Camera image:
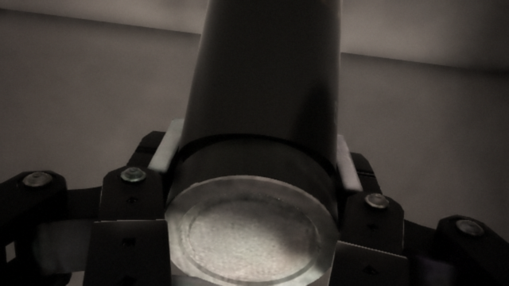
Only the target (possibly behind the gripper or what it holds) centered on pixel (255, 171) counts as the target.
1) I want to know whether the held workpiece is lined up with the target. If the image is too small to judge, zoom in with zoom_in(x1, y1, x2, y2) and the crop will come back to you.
zoom_in(130, 10, 390, 270)
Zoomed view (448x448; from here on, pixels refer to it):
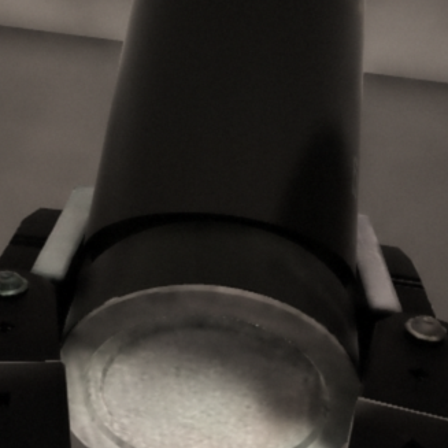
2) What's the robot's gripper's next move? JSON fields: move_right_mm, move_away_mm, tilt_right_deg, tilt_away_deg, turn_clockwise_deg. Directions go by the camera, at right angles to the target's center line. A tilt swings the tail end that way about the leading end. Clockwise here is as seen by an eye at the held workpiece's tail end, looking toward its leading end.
{"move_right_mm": -0.3, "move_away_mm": 0.5, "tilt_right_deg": 0, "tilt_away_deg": 24, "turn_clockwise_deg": 0}
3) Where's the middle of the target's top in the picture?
(216, 277)
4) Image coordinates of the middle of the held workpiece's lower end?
(212, 332)
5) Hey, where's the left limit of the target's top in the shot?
(80, 260)
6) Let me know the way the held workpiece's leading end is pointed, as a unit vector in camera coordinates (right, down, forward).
[0.08, -0.63, 0.78]
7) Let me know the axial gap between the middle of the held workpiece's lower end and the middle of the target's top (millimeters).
8.8 mm
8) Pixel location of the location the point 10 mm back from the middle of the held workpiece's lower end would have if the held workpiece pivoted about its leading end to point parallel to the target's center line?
(203, 400)
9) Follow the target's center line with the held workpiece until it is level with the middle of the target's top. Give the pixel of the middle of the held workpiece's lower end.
(219, 276)
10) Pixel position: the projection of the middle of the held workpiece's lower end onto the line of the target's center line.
(209, 332)
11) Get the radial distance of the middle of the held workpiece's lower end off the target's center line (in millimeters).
0.6 mm
